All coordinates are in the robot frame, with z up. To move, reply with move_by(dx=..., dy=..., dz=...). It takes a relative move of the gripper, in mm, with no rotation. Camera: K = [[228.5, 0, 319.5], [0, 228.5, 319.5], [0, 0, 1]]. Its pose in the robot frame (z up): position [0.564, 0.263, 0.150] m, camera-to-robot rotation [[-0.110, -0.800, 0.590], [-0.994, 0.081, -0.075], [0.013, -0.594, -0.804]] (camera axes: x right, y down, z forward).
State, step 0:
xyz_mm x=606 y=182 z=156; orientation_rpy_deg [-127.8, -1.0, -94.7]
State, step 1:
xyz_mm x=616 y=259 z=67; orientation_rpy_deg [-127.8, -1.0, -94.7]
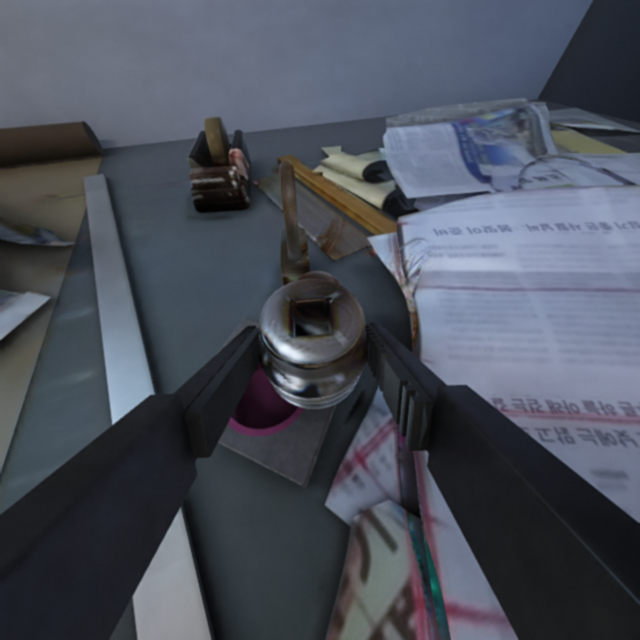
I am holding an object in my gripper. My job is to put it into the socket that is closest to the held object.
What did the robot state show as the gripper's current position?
x=616 y=259 z=67
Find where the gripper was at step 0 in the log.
x=606 y=182 z=156
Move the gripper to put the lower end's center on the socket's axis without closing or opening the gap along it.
move_by(dx=1, dy=27, dz=0)
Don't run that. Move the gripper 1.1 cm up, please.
move_by(dx=0, dy=0, dz=11)
